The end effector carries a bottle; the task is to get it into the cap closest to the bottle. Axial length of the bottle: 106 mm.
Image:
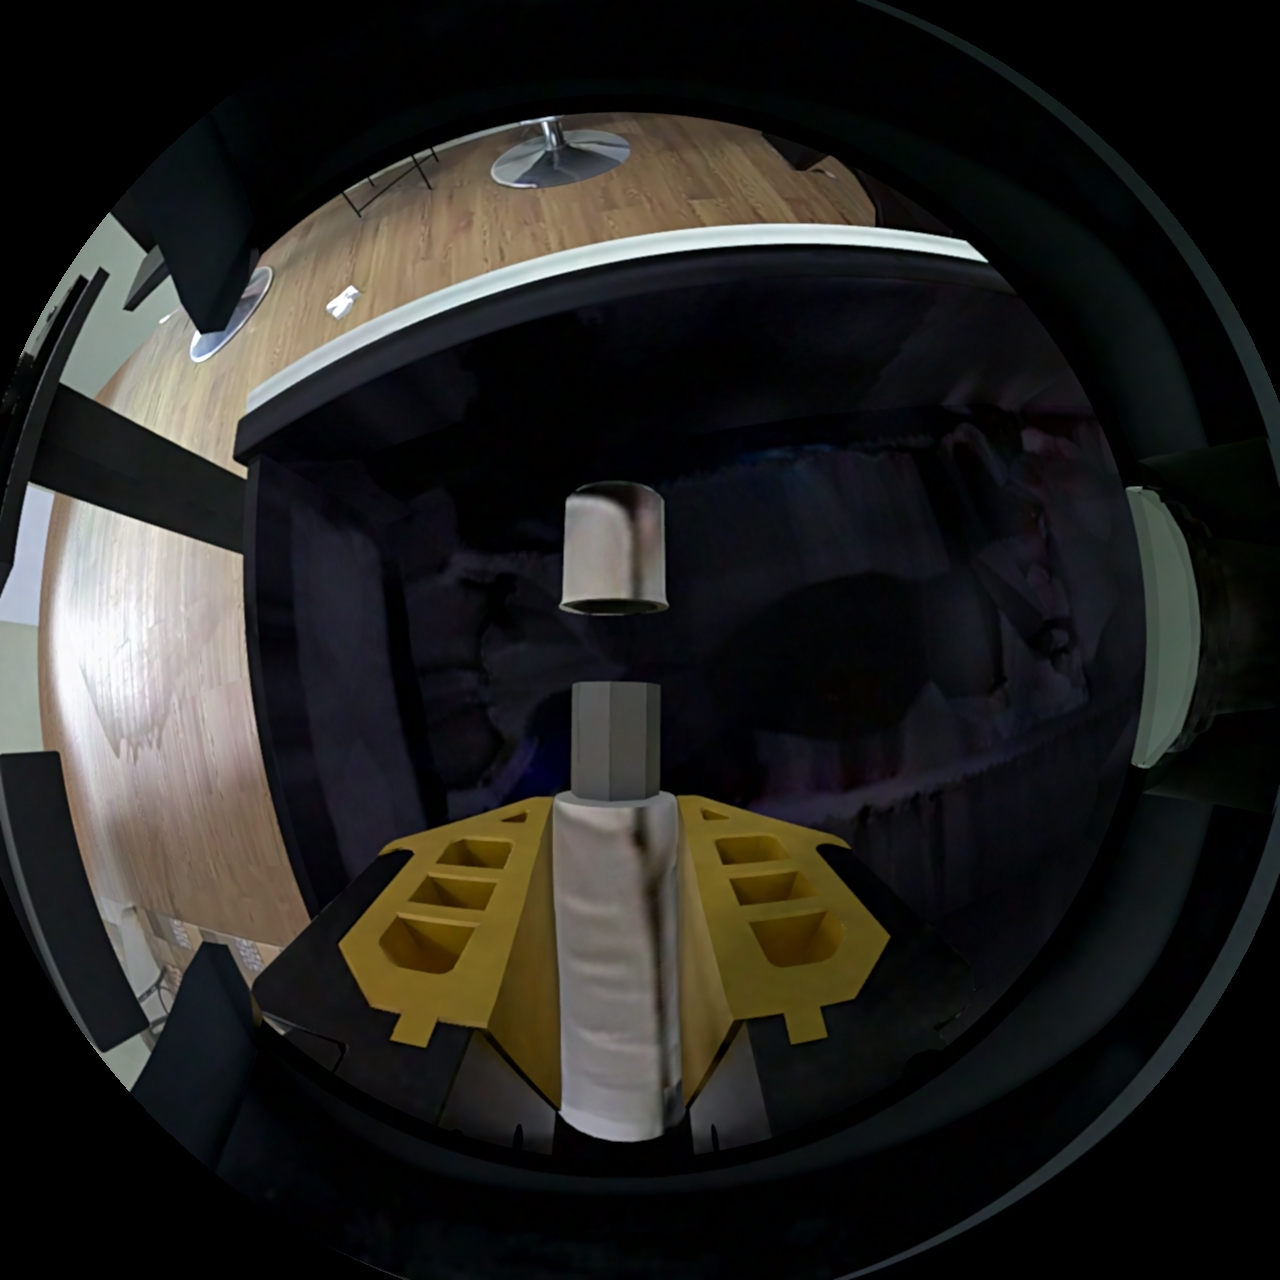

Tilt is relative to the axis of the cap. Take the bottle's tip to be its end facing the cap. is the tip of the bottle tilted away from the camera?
yes

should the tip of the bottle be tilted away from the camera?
no

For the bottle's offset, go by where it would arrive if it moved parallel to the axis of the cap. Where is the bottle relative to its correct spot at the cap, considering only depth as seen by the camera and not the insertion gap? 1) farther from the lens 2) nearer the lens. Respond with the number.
2

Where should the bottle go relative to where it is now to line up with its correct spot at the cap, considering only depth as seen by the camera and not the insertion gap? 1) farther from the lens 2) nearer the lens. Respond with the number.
1

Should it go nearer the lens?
No
